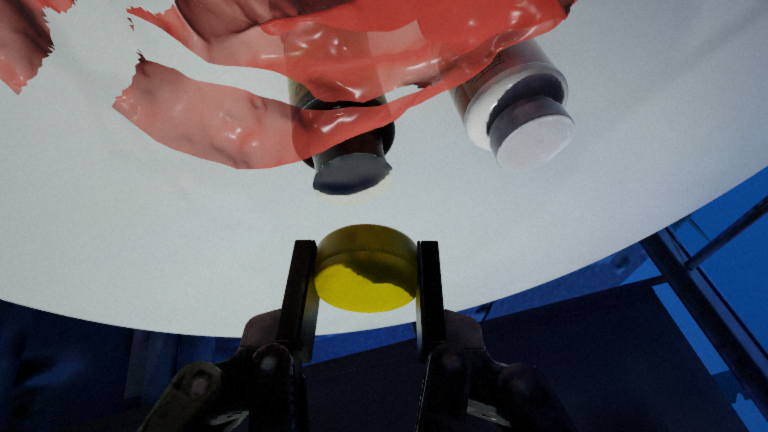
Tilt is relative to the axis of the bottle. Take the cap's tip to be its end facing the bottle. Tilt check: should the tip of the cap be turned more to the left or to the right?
left

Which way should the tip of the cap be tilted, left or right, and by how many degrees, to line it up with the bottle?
Left, 12 degrees

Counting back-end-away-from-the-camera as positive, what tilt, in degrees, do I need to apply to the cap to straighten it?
7 degrees

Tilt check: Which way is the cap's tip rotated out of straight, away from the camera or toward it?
The tip is rotated 7° away from the camera.

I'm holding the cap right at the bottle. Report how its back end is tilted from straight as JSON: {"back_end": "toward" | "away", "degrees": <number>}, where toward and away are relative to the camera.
{"back_end": "toward", "degrees": 7}
